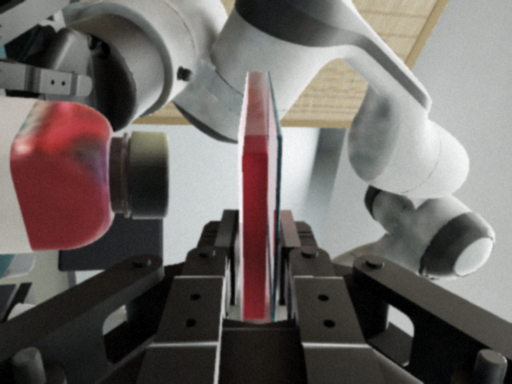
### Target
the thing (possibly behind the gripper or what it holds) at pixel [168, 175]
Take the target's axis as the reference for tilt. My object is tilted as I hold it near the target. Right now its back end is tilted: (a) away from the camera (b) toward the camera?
b
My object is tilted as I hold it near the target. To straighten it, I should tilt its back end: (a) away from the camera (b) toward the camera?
a
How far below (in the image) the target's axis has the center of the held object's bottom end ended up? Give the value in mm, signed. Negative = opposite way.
2
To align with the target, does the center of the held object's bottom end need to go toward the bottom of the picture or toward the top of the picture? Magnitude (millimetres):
Up, 2 mm
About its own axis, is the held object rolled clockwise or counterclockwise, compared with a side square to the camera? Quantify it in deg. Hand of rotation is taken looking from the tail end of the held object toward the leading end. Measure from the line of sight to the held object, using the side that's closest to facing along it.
Counterclockwise, 24 deg
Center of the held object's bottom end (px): (245, 179)
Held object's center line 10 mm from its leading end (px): (264, 180)
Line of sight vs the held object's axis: 88 deg
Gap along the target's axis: 37 mm
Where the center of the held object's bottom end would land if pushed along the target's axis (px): (169, 178)
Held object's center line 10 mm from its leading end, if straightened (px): (264, 180)
